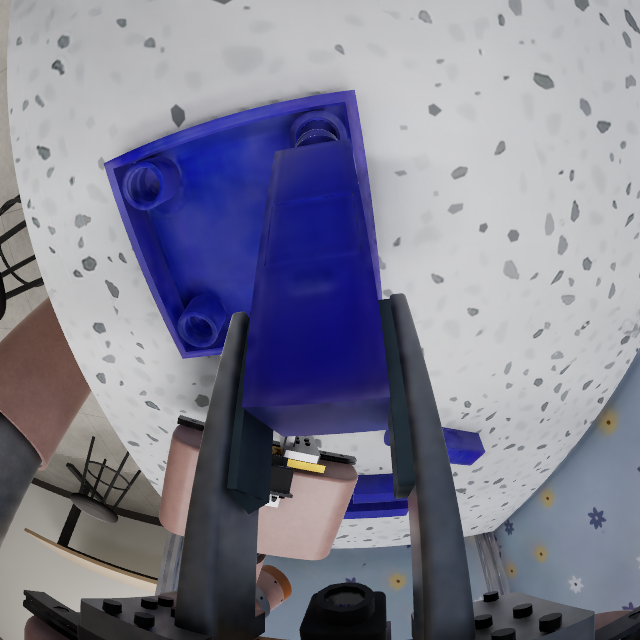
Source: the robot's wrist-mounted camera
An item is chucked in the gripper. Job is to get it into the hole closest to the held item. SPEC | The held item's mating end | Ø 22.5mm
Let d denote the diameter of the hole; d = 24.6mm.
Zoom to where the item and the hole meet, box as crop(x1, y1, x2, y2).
crop(170, 30, 450, 310)
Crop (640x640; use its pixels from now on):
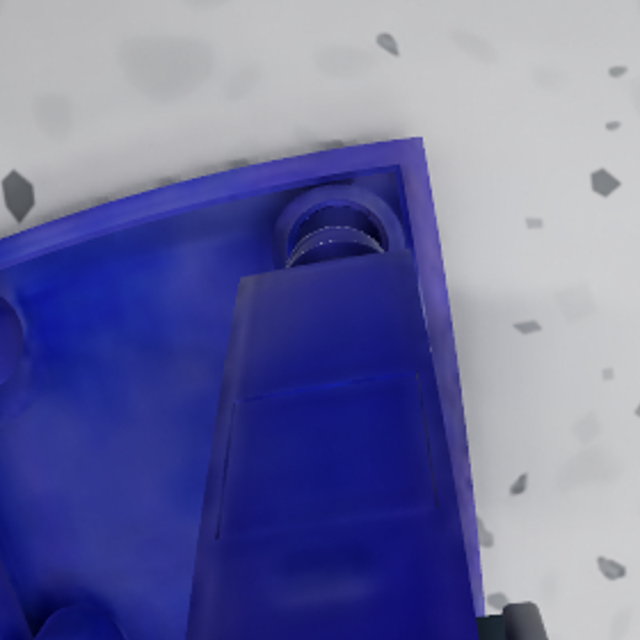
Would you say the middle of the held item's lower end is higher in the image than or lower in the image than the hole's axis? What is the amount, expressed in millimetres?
3.6 mm lower
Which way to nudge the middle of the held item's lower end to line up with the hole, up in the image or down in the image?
up
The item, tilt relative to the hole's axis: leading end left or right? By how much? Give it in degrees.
2 degrees left
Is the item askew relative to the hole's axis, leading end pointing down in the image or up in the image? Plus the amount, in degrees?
25 degrees up
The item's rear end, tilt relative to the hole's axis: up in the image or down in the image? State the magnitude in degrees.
25 degrees down
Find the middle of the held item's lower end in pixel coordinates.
[337, 267]
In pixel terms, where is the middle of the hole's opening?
[337, 247]
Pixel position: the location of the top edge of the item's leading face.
[337, 224]
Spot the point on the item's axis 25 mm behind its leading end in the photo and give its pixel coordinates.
[339, 328]
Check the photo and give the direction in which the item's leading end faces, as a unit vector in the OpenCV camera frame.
[-0.02, -0.85, 0.53]
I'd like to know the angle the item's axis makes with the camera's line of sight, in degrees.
28
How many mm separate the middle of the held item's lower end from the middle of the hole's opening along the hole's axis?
Can't tell exactly when looking along the axis: about 19 to 39 mm. A look from the side would settle it.
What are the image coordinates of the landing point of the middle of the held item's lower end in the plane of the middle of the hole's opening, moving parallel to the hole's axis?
[339, 262]
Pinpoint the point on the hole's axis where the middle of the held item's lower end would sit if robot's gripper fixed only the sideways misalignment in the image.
[335, 251]
